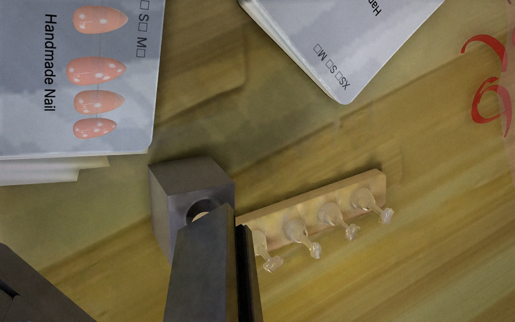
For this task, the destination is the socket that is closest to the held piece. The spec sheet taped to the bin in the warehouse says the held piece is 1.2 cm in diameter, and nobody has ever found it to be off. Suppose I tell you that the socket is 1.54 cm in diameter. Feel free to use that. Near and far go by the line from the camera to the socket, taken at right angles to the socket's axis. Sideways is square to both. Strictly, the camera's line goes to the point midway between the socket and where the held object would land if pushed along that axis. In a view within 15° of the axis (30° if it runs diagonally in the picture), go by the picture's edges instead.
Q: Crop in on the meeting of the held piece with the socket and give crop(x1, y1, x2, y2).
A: crop(150, 170, 250, 270)
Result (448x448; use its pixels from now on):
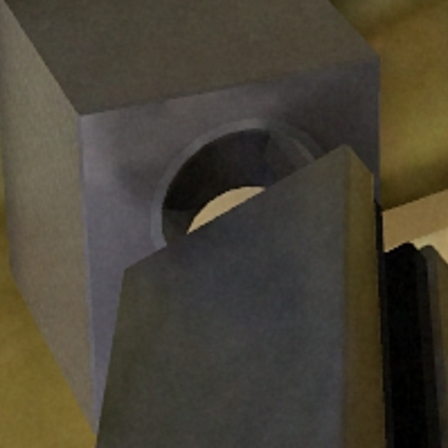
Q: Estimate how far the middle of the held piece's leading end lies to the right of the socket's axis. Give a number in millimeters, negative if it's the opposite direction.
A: -2.4
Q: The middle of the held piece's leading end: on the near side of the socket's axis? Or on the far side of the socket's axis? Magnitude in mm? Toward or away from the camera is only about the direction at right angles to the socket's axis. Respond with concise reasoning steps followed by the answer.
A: Leading end at (243,251), socket at (242,205)
Gap along the axis ≈ 4.7 mm
Pushed straight in, it lands at (225,226)
Its miss has a component of 7.3 px to the far side
Scale that way ≈ 8.98 px/mm
Offset = 7.3 / 8.98 = 0.8 mm
Answer: 0.8 mm to the far side
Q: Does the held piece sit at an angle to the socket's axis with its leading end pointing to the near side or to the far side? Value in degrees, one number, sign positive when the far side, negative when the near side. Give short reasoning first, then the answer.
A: Leading end at (243,251)
10 mm back along its center line: (290,284)
If it were straight, that would be at (282,306)
The difference has a component of 11.5 px to the near side
At about 9.27 px/mm, that's 11.5 / 9.27 = 1.2 mm
Its rear end leans asin(1.2 / 10) = 7° that way, so its leading end points to the far side
Answer: 7
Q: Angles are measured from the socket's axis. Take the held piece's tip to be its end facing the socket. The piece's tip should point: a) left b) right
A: b
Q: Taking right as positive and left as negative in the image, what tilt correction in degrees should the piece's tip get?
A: 10°
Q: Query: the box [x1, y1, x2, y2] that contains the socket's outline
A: [161, 128, 321, 280]
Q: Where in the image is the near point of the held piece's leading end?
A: (206,203)
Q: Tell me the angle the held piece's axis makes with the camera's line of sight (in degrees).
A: 30
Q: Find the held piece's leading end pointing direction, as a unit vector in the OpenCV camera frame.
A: [-0.50, -0.18, 0.85]
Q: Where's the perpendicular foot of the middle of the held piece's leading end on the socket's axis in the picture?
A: (260,229)
